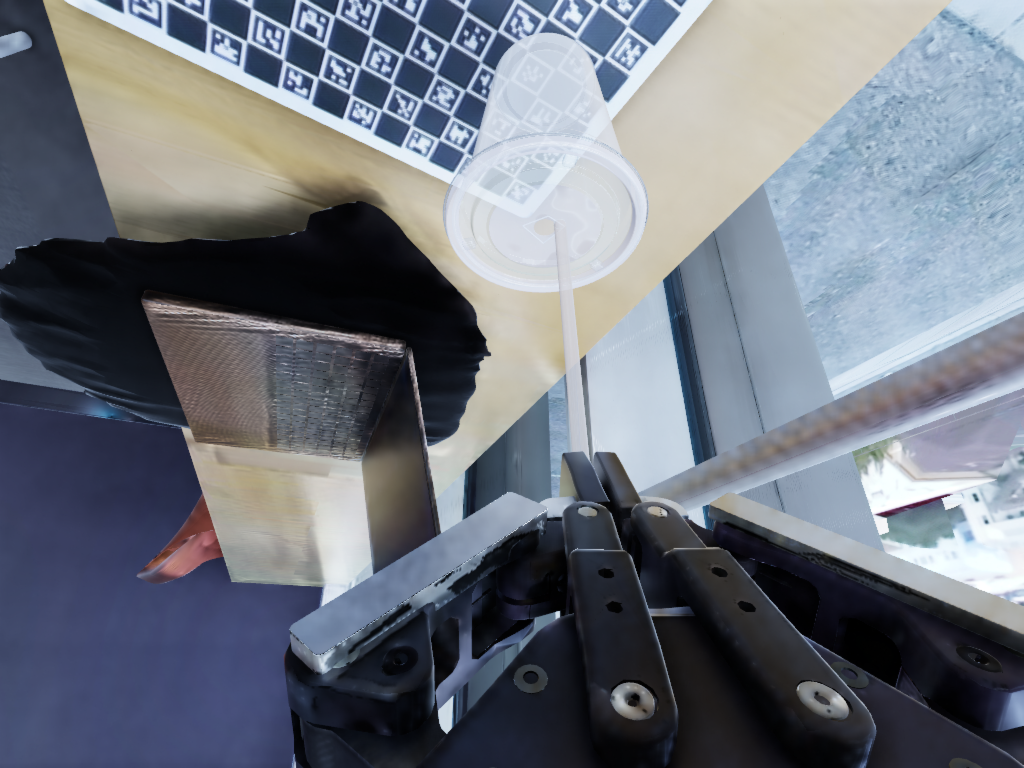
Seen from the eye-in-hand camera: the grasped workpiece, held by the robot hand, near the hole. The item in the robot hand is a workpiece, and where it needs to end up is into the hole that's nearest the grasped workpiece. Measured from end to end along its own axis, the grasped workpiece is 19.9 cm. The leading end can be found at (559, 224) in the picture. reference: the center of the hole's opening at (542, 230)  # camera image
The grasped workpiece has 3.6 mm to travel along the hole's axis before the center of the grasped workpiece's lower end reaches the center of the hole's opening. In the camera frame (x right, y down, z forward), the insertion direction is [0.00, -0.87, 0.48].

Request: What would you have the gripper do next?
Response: Swing the workpiece's back end 5° to the far side, pivoting on its leading end. Move the workpiece 9 mm left and 7 mm to the far side. Then push it straight in.
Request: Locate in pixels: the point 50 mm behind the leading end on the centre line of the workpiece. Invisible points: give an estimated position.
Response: (566, 299)
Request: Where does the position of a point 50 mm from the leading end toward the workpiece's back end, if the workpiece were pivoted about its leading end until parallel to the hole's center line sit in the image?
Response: (564, 306)
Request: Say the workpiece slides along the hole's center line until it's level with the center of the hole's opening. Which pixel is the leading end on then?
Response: (559, 218)
